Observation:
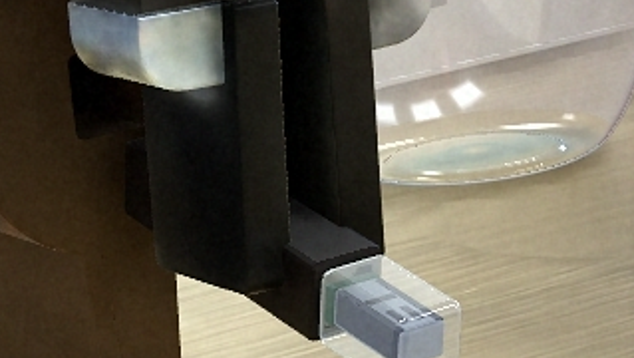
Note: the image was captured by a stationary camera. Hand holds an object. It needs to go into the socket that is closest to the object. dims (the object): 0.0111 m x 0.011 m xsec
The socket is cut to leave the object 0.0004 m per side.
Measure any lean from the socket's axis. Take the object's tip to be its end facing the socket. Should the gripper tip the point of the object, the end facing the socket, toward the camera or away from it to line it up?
Away from it
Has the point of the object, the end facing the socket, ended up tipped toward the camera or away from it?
Toward the camera
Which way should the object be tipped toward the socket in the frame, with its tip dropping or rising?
dropping
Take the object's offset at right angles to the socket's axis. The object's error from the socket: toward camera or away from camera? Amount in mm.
Away from camera, 6.8 mm.
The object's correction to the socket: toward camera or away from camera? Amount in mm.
Toward camera, 6.8 mm.
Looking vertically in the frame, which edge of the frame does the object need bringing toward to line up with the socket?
The top edge
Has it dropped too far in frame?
Yes
